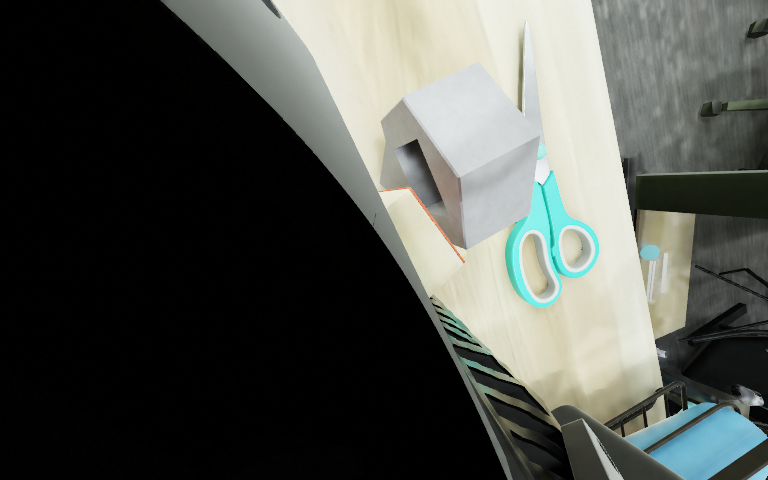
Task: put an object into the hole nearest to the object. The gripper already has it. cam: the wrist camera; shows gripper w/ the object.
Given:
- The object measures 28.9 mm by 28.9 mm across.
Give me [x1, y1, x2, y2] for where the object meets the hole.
[340, 70, 690, 420]
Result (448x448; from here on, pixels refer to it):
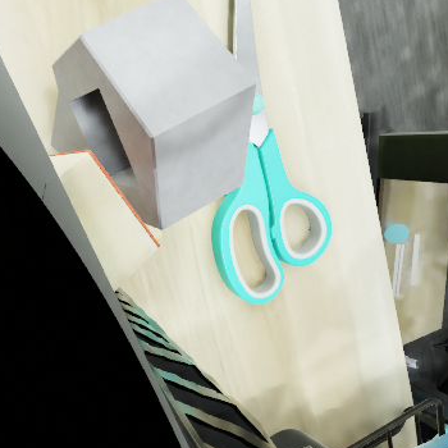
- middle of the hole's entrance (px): (101,141)
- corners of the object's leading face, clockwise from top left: (49,154), (90,149), (161,246), (107,228)
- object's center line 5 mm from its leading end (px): (86,208)
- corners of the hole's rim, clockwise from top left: (68,102), (98,87), (141,189), (103,181)
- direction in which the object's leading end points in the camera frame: [0.73, -0.66, 0.16]
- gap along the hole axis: 14.7 mm
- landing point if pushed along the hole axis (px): (147,170)
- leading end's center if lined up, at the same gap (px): (62,162)

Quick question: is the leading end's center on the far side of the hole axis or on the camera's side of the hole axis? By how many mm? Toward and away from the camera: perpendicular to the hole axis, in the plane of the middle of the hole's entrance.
22.9 mm to the camera's side

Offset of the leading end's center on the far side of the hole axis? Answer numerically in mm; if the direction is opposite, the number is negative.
-22.9

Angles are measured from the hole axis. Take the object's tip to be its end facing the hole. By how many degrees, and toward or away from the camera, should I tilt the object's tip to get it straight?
3 degrees, toward the camera.

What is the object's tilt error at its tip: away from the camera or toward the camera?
The tip is off by 3° away from the camera.

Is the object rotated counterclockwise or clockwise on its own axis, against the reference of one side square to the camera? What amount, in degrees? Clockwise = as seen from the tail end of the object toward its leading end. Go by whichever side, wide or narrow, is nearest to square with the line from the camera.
20° clockwise

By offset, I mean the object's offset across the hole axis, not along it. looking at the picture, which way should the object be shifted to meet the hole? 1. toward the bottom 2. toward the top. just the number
2

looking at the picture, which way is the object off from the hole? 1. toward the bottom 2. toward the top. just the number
1
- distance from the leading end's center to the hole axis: 26.7 mm
